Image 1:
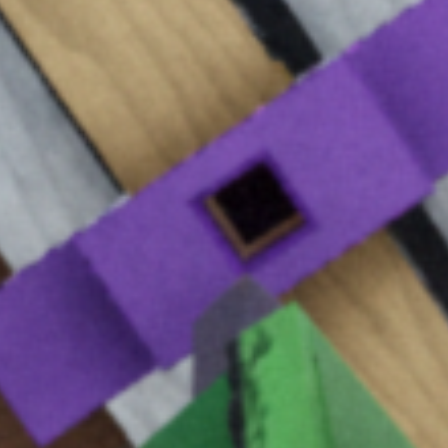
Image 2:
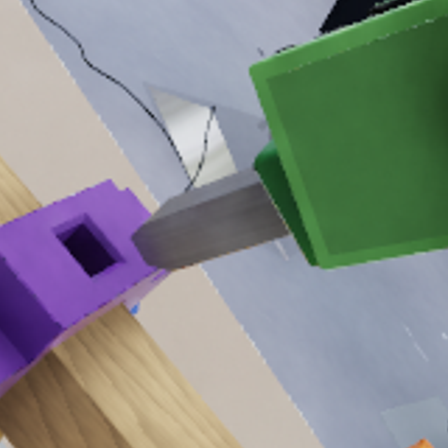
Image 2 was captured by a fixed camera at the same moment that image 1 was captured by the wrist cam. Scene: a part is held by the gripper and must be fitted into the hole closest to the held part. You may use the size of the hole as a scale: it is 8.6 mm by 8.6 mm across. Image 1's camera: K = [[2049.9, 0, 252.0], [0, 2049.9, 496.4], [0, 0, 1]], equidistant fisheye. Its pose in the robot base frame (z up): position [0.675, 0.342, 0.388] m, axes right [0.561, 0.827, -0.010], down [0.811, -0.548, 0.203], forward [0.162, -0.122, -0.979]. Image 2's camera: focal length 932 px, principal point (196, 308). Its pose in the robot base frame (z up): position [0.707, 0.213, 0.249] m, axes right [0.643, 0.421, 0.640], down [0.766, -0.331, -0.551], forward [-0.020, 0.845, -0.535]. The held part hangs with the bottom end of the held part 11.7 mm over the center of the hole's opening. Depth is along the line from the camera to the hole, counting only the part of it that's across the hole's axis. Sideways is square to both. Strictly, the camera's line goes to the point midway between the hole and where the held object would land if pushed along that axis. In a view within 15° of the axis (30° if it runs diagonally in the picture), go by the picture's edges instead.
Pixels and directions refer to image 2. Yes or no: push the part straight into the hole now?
No. Tilt the part's tail end 17° toward the top of the picture and 14° to the far side, pivoting on its leading end. Roll it 11° clockwise, as seen from its tail end. Move the part 5.6 mm toward the top of the picture and 6.1 mm to the far side. Then slide it straight in.
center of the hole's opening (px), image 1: (253, 214)
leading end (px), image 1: (245, 301)
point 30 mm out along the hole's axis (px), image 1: (250, 235)
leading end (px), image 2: (146, 243)
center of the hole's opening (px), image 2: (89, 246)
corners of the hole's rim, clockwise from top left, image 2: (54, 231), (86, 216), (123, 260), (93, 278)
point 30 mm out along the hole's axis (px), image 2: (214, 119)
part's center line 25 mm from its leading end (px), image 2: (282, 196)
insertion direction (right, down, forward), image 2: [-0.64, 0.55, 0.54]
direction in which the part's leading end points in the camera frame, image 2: [-0.73, 0.19, 0.66]
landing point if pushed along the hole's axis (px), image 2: (99, 288)
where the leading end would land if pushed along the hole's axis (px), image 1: (247, 289)
